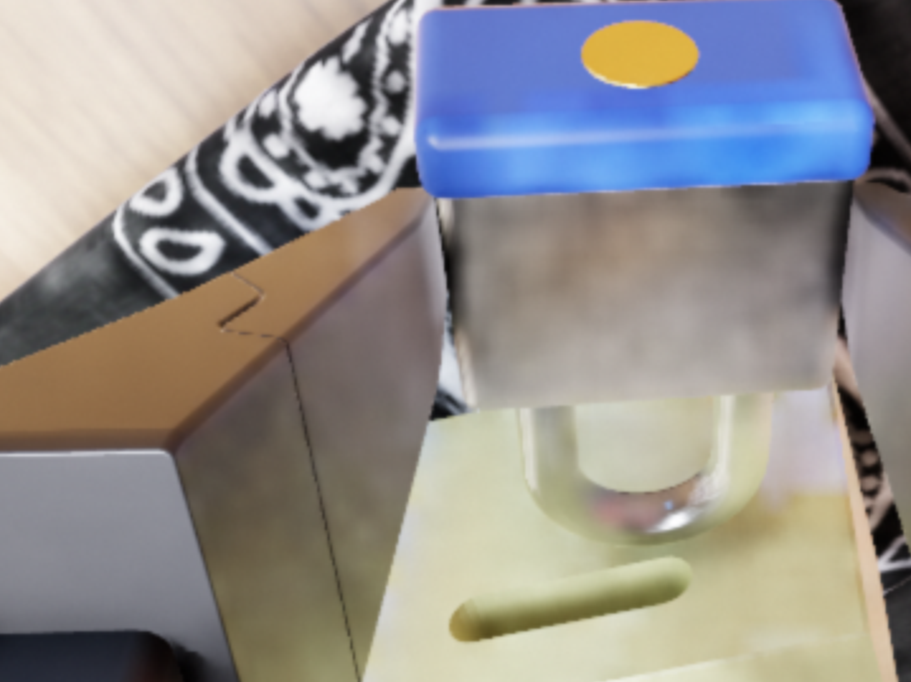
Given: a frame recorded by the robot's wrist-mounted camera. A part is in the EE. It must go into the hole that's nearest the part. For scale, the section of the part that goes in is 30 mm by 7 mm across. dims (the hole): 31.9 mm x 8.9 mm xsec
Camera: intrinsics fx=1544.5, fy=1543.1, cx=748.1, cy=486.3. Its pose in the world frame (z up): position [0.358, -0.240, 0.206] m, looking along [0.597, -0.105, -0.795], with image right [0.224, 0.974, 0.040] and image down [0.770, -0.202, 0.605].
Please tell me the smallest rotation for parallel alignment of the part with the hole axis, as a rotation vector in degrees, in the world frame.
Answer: [0, -11, 15]
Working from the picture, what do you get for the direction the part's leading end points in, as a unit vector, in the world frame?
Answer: [0.95, -0.25, -0.19]
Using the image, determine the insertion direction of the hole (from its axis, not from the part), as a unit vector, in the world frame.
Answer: [1.00, 0.00, 0.00]
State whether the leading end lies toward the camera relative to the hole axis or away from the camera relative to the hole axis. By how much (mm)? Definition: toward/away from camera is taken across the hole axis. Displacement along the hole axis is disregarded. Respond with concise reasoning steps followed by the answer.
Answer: Leading end at (647, 537), hole at (569, 599)
Gap along the axis ≈ 2.2 mm
Pushed straight in, it lands at (651, 550)
Its miss has a component of 16.6 px away from the camera
Scale that way ≈ 4.85 px/mm
Offset = 16.6 / 4.85 = 3.4 mm
=> 3.4 mm away
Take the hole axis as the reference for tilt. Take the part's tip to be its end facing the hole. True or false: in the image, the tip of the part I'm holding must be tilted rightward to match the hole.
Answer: True
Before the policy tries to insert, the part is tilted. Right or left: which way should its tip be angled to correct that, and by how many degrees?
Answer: Right, 11 degrees
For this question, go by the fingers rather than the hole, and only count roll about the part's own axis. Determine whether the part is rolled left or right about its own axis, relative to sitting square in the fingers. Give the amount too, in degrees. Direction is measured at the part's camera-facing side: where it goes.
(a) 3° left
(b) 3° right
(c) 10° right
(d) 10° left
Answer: b
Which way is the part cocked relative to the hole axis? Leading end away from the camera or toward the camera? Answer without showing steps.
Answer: away
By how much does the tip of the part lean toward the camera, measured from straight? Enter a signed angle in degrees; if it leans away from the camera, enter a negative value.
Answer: -15°
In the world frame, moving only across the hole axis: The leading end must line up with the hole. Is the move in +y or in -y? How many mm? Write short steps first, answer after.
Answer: Move right ≈ -11.9 mm, along [0.00, 0.97, -0.26]
Move away from the camera ≈ -3.4 mm, along [0.00, -0.26, -0.97]
y: -11.9 × 0.97 + -3.4 × -0.26 = -10.7 mm
=> 10.7 mm -y
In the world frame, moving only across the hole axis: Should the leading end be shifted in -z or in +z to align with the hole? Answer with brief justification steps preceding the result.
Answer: Move right ≈ -11.9 mm, along [0.00, 0.97, -0.26]
Move away from the camera ≈ -3.4 mm, along [0.00, -0.26, -0.97]
z: -11.9 × -0.26 + -3.4 × -0.97 = 6.4 mm
=> +z
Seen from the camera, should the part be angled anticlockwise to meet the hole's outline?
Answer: No
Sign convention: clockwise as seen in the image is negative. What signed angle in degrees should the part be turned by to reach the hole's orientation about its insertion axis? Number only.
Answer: -4
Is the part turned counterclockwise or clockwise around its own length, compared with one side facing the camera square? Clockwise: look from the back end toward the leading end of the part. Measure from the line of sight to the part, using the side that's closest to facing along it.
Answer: counterclockwise
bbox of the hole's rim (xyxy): [448, 557, 692, 642]
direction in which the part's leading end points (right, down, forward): [-0.04, 0.67, 0.74]
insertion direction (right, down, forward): [0.22, 0.77, 0.60]
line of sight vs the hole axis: 52°
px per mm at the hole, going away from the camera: 4.9
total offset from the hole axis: 12.4 mm
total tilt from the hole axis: 18°
